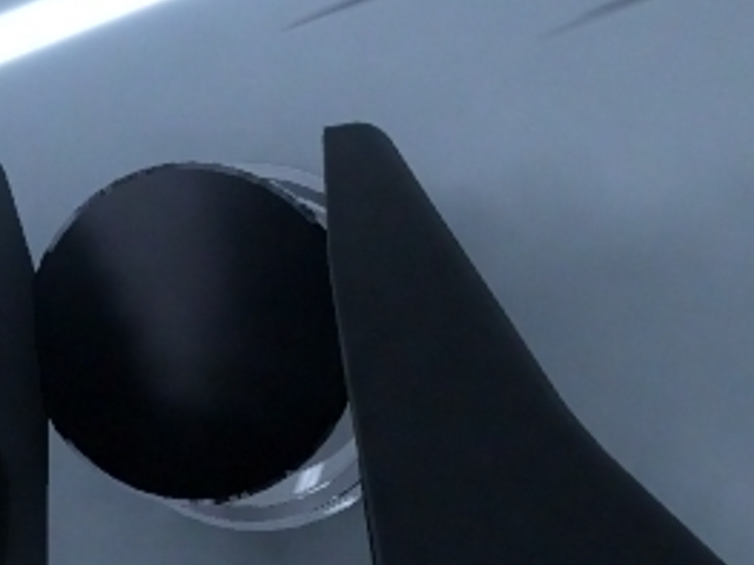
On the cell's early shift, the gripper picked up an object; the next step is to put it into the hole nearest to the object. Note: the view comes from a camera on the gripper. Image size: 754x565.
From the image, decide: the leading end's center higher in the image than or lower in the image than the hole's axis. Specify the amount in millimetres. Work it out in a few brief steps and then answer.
Leading end at (196, 325), hole at (245, 355)
Gap along the axis ≈ 28.3 mm
Pushed straight in, it lands at (240, 280)
Its miss has a component of 74.8 px toward the top of the picture
Scale that way ≈ 12.91 px/mm
Offset = 74.8 / 12.91 = 5.8 mm
Final answer: Higher, 5.8 mm
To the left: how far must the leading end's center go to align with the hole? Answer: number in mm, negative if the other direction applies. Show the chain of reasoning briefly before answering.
Leading end at (196, 325), hole at (245, 355)
Gap along the axis ≈ 28.3 mm
Pushed straight in, it lands at (240, 280)
Its miss has a component of 5.2 px to the left
Scale that way ≈ 12.63 px/mm
Offset = 5.2 / 12.63 = 0.4 mm
Final answer: -0.4
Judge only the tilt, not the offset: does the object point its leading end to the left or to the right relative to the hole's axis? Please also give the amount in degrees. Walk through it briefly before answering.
Leading end at (196, 325)
10 mm back along its center line: (176, 350)
If it were straight, that would be at (174, 348)
The difference has a component of 2.4 px to the right
At about 18.18 px/mm, that's 2.4 / 18.18 = 0.1 mm
Its tail end leans asin(0.1 / 10) = 1° that way, so its leading end points to the left
Final answer: Left, 1 degree
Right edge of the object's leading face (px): (361, 327)
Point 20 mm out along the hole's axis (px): (218, 399)
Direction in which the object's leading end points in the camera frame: [0.11, 0.10, 0.99]
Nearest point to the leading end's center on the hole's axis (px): (203, 423)
